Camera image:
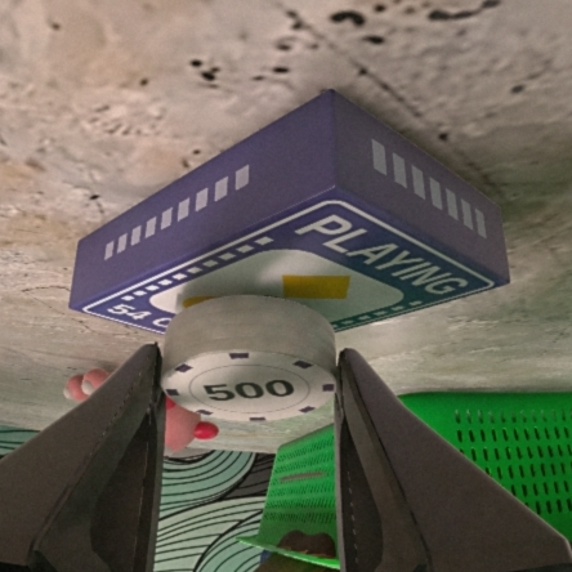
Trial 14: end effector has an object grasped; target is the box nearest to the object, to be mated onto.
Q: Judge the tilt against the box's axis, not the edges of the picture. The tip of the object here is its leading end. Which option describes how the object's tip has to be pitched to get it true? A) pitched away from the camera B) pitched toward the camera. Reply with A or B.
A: B
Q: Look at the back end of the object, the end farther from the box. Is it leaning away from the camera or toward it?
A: Toward it
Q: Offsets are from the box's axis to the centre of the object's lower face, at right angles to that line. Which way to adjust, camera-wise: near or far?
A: Near.
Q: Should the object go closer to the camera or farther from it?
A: Closer
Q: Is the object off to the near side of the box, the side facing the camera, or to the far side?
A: far
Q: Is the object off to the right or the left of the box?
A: It's off to the left.
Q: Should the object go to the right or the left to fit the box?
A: It should go to the right.
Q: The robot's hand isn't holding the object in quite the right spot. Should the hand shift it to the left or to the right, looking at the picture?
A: It should shift it to the right.
